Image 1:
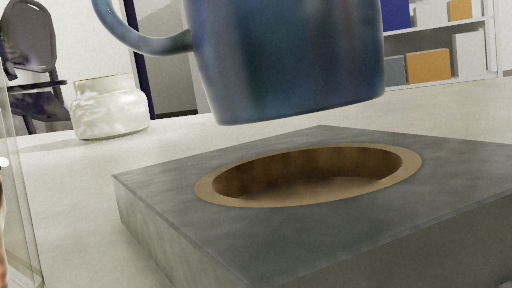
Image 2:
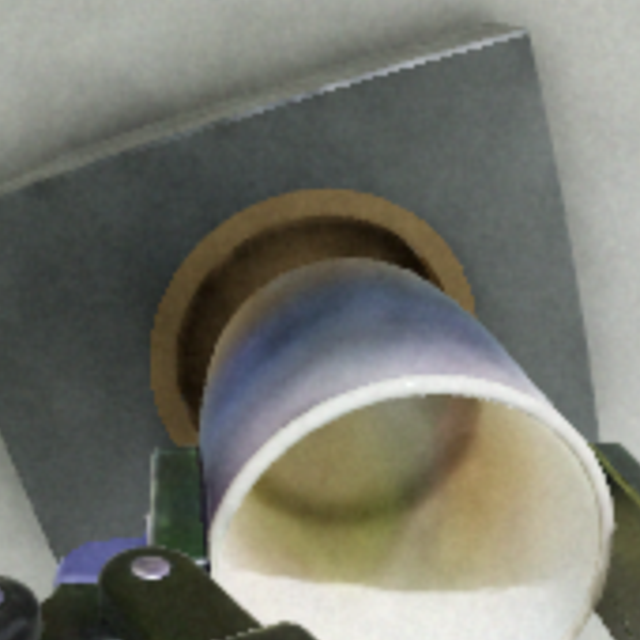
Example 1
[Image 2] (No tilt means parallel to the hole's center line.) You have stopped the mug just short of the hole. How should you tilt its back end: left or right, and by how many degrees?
Right, 5°
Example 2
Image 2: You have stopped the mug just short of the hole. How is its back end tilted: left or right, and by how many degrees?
Left, 5°
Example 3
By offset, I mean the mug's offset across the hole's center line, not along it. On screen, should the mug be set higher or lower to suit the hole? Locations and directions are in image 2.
lower
